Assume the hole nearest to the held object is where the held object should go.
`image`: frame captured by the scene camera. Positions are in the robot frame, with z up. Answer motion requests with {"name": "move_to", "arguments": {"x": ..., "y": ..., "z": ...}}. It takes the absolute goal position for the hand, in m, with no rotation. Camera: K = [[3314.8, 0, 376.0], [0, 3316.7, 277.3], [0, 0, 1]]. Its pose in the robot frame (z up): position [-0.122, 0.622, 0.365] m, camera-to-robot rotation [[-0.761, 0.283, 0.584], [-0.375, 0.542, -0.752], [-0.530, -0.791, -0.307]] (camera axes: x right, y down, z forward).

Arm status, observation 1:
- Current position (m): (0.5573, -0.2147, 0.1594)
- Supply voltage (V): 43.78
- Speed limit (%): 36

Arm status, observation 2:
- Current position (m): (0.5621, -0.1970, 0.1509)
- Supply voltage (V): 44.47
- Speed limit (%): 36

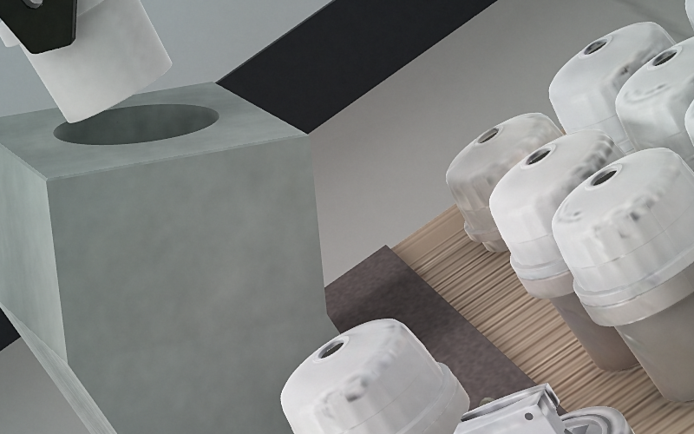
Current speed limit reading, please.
36%
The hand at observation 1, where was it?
(0.5573, -0.2147, 0.1594)
